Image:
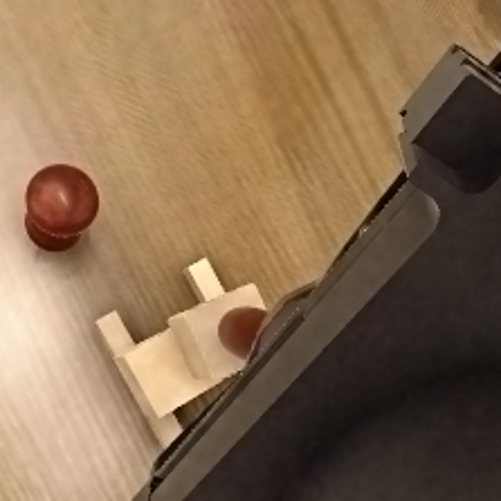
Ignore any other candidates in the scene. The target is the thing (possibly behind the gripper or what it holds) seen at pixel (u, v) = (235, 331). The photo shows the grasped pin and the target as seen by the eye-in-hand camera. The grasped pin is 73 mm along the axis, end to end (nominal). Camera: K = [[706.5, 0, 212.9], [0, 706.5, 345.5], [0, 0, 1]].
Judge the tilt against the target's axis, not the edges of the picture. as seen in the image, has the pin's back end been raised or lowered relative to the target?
it's been lowered.
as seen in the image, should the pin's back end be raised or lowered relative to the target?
it should be raised.
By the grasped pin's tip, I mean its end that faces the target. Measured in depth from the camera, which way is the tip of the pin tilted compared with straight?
Away from the camera
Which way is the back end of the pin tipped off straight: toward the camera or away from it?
The back end is tipped toward the camera.
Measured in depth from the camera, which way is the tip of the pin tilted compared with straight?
Away from the camera
